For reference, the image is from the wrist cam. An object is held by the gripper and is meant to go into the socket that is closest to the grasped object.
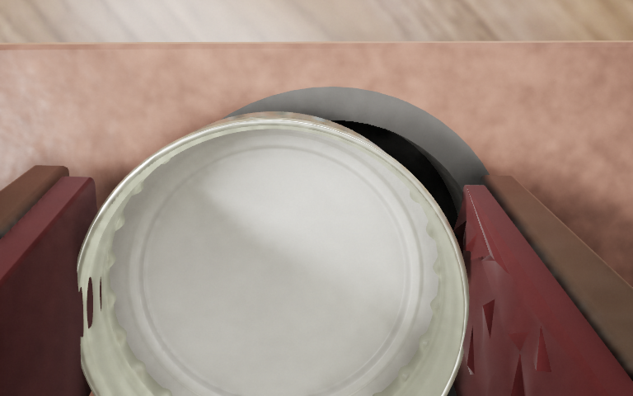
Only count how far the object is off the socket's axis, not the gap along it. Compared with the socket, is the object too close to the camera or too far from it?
Too close

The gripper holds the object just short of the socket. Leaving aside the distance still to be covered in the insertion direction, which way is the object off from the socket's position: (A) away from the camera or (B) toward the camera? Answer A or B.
B

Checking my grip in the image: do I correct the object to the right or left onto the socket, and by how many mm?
Right, 5.5 mm

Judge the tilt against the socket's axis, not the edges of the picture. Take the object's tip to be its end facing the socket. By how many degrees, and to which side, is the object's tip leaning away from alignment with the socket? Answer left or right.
6 degrees, right

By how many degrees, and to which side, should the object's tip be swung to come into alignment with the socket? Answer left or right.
6 degrees, left

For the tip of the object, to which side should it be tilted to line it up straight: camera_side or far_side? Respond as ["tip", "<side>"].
["tip", "camera_side"]

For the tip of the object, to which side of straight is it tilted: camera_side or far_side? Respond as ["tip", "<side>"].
["tip", "far_side"]

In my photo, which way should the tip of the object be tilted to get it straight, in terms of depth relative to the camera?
Toward the camera
